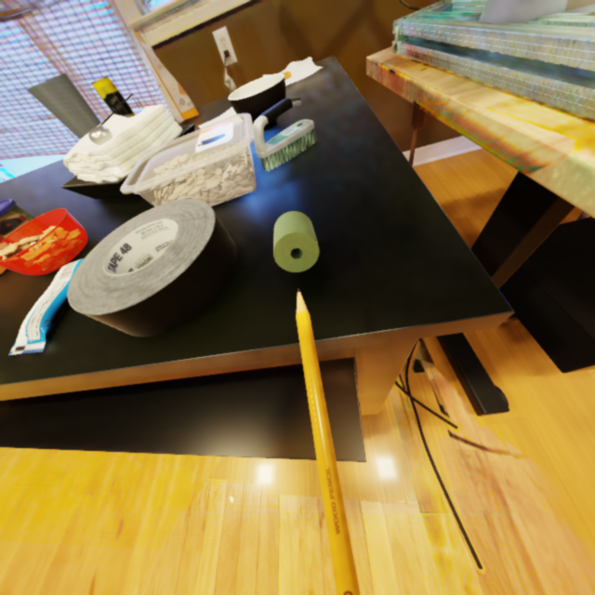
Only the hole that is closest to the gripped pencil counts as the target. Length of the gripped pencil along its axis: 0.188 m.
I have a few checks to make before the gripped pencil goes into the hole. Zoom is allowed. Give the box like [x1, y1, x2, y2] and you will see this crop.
[220, 210, 360, 350]
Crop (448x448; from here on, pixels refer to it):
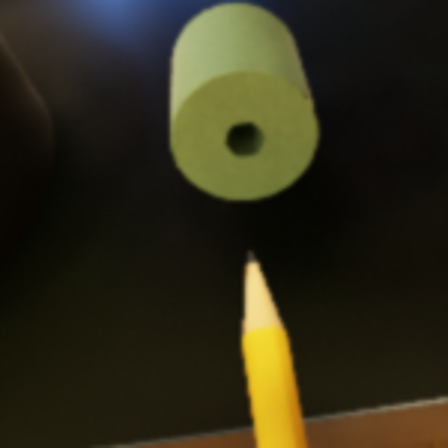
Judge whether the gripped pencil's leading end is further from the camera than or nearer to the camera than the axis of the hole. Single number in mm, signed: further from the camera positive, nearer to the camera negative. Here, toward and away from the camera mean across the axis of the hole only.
-3.7
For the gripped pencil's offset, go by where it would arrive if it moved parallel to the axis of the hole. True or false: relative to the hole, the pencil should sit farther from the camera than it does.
True
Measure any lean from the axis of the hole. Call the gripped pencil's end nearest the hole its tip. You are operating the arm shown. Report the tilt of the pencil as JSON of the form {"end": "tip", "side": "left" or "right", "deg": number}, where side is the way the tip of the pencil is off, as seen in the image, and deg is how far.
{"end": "tip", "side": "left", "deg": 2}
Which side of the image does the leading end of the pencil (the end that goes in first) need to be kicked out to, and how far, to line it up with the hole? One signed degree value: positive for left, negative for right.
-2°
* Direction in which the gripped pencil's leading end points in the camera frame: [-0.14, -0.88, 0.46]
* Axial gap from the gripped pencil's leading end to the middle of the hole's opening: 45.6 mm
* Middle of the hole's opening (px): [245, 140]
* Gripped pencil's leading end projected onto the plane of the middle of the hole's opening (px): [236, 127]
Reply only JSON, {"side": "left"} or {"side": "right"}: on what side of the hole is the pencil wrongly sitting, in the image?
{"side": "left"}
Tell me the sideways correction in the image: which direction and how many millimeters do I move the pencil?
Right, 1.7 mm
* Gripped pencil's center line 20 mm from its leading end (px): [266, 352]
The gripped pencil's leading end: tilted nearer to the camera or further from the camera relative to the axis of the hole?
Nearer
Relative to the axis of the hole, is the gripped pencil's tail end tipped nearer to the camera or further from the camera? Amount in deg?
20° further
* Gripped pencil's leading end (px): [250, 251]
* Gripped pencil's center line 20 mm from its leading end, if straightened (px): [259, 329]
